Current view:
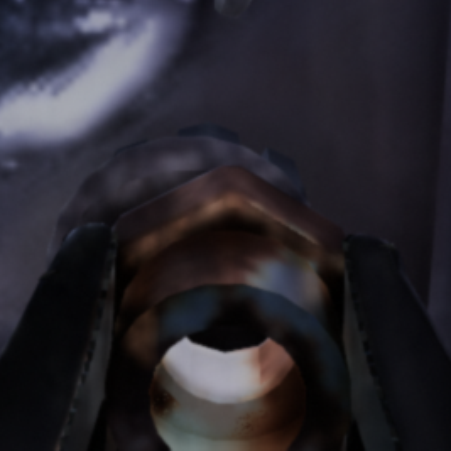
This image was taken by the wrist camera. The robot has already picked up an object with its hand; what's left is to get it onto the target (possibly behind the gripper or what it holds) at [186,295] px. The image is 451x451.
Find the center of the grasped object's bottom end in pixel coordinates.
(227, 284)
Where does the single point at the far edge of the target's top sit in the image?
(191, 409)
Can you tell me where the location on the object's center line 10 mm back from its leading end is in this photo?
(227, 351)
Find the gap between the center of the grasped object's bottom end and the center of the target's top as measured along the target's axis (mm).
2.9
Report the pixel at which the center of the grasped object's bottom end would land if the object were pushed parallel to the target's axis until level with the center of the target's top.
(225, 265)
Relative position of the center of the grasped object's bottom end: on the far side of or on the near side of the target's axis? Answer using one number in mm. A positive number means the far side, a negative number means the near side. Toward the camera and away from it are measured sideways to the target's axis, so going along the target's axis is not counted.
-3.5
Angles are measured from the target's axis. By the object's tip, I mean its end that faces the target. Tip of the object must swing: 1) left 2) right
1
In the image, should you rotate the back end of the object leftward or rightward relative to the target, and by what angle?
Rightward, 3°
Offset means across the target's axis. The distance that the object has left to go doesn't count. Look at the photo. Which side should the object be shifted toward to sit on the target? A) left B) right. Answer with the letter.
A
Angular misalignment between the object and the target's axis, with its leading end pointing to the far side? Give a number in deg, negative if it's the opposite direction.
7
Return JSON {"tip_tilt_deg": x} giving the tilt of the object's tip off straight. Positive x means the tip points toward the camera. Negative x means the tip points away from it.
{"tip_tilt_deg": -7}
